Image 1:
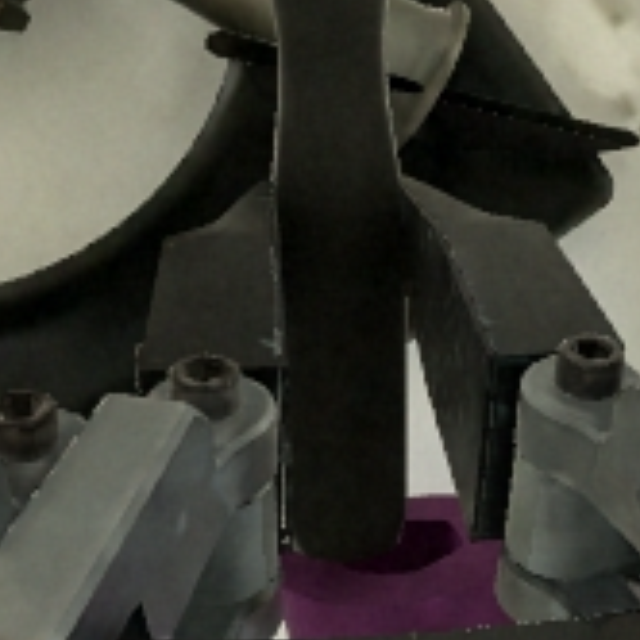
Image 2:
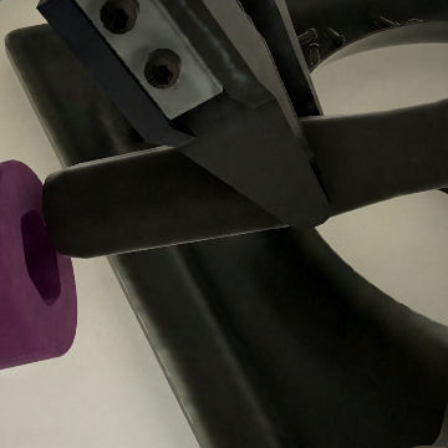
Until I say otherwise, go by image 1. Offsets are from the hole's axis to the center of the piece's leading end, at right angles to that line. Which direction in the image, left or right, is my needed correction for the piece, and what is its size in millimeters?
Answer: Right, 8.1 mm

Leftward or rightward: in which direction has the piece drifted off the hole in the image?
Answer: Leftward

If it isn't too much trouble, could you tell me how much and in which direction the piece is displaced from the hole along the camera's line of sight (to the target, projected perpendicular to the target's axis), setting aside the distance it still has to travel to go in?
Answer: 3.1 mm toward the camera

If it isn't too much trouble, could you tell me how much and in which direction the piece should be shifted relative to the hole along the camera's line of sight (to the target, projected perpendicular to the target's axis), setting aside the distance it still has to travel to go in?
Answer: 3.1 mm away from the camera

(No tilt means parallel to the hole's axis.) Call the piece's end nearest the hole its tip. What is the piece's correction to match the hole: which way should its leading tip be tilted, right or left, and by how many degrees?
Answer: Right, 8 degrees

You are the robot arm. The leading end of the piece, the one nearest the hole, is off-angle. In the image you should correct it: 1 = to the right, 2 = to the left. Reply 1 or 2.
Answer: 1

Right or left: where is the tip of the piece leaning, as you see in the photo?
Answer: left
